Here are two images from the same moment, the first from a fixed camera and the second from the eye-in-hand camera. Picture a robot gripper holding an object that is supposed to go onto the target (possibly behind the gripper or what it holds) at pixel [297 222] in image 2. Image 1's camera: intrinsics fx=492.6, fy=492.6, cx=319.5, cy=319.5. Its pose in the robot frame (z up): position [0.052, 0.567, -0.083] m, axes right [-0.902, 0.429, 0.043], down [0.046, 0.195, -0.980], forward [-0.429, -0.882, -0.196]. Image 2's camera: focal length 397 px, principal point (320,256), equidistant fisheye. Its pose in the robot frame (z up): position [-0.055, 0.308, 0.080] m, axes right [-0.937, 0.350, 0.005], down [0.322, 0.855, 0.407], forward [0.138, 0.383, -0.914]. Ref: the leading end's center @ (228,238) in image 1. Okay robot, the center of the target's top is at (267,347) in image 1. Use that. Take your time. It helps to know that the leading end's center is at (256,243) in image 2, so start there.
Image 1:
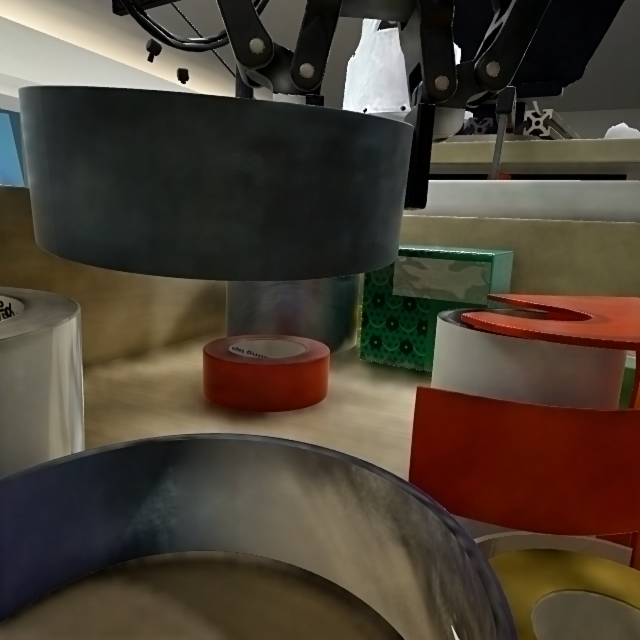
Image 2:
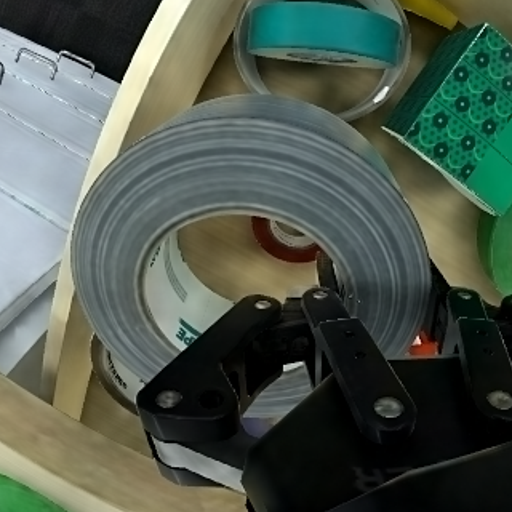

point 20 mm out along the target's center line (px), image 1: (268,300)
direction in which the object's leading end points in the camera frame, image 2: [-0.03, -0.52, 0.85]
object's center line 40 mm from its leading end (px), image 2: (245,294)
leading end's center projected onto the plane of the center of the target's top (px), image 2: (267,213)
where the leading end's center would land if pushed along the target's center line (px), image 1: (228,343)
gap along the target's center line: 44.8 mm
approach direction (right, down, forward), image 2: [0.00, -0.41, 0.91]
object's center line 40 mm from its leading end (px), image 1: (230,136)
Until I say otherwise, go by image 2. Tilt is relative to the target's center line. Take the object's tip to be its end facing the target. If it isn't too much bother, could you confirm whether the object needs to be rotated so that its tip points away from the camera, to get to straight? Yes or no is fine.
Yes
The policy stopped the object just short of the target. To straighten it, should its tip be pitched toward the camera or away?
Its tip should be pitched away from the camera.
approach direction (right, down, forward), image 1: [-0.04, 0.98, 0.20]
